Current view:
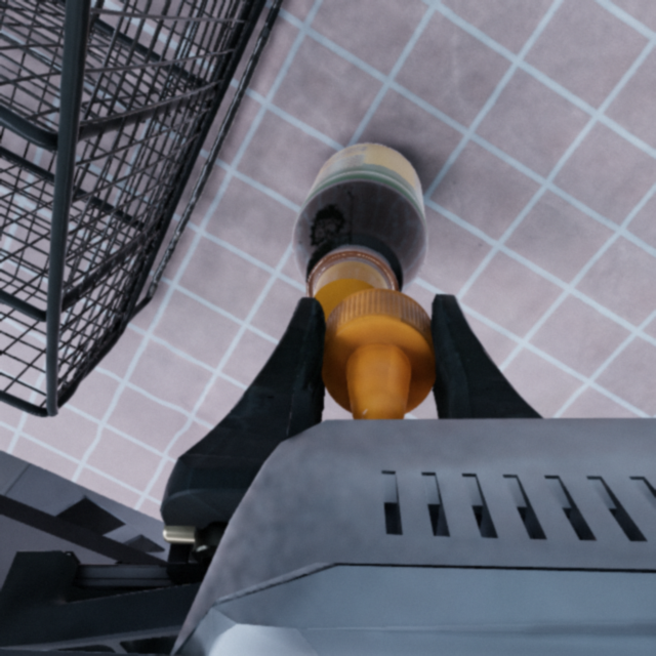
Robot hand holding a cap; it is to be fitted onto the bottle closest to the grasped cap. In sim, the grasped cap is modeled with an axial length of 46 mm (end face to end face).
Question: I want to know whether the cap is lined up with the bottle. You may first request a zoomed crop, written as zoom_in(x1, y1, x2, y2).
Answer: zoom_in(290, 200, 550, 460)
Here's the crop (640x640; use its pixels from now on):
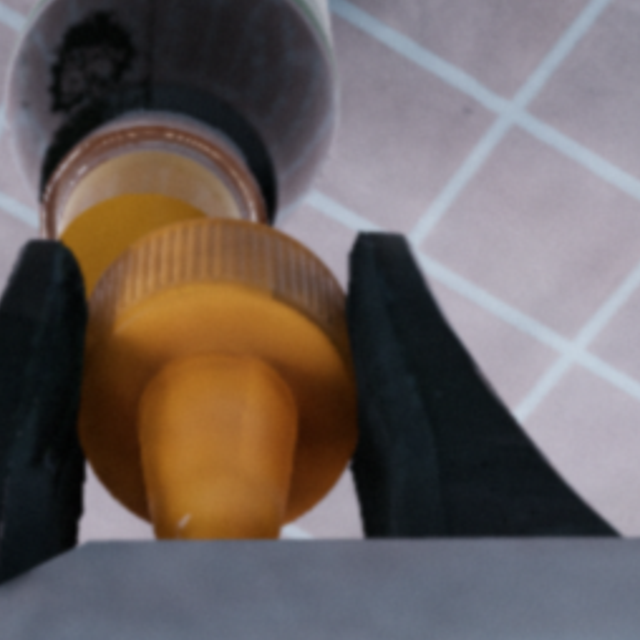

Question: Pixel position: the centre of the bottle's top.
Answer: [144, 285]

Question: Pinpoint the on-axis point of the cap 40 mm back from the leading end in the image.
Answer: [214, 516]

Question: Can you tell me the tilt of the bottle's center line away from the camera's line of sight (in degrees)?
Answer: 25°

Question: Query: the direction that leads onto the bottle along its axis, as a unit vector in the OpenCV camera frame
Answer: [0.09, -0.44, 0.89]

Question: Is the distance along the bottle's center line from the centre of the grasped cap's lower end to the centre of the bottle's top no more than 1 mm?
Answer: No

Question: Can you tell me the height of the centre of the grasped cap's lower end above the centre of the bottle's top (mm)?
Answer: 20 mm

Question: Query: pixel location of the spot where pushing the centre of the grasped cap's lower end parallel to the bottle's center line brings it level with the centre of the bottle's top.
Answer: [221, 272]

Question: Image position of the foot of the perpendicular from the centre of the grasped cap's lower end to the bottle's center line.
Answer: [133, 359]

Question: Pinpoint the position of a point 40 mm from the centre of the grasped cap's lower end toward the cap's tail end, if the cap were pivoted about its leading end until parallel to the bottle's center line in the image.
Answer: [207, 543]

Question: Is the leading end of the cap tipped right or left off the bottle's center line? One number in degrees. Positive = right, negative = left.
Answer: -1

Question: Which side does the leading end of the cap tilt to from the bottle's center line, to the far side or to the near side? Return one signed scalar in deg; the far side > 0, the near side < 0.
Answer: 4

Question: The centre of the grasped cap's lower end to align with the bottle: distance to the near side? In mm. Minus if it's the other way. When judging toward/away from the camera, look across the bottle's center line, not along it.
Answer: -3

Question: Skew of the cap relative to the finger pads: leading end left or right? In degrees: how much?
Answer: Right, 1°

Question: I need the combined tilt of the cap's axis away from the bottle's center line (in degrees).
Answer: 4°
